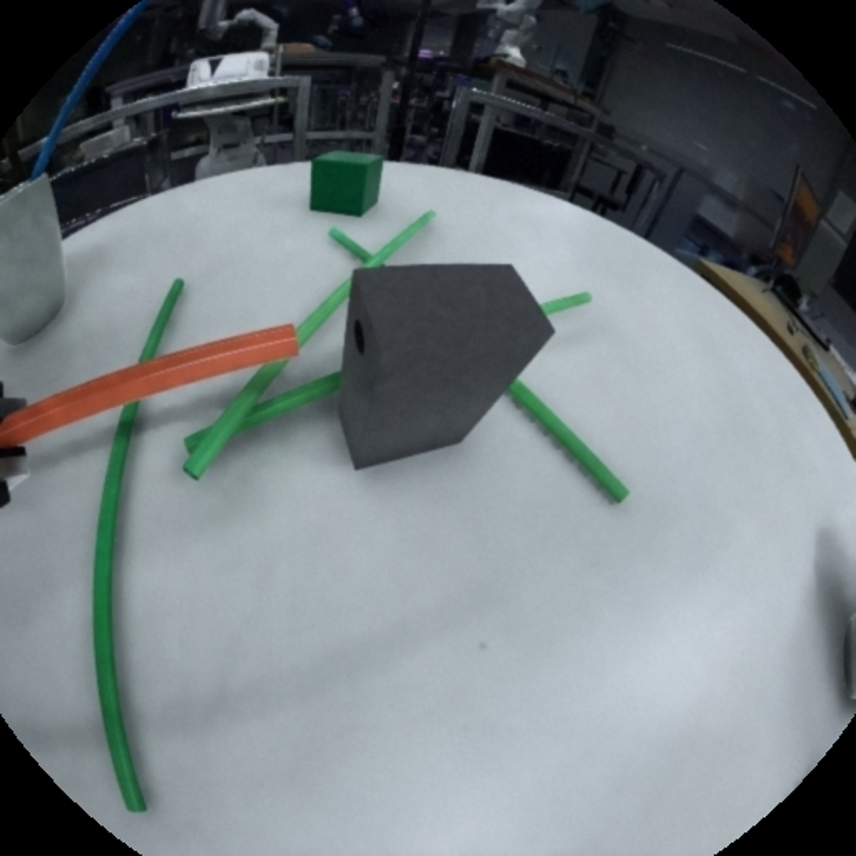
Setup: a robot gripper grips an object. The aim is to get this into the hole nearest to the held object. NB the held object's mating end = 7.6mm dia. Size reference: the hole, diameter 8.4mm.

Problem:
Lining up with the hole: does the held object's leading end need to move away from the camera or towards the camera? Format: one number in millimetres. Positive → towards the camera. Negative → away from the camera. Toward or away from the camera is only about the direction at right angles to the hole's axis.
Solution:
2.6

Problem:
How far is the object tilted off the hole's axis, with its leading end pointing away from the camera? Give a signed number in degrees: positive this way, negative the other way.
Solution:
5

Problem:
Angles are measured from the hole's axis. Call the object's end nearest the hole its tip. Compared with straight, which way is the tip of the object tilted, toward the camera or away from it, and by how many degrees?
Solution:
Away from the camera, 5°

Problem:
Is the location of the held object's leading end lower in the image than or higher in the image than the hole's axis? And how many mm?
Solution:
higher, 1.8 mm
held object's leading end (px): [294, 339]
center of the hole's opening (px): [359, 337]
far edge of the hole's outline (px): [355, 337]
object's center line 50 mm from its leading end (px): [91, 399]
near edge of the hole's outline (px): [363, 336]
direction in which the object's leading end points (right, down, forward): [0.86, -0.27, 0.43]
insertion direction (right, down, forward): [0.90, -0.22, 0.37]
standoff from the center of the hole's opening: 14.3 mm
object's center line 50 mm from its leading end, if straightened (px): [96, 389]
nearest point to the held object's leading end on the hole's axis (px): [296, 347]
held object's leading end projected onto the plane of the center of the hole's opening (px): [355, 329]
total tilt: 5°
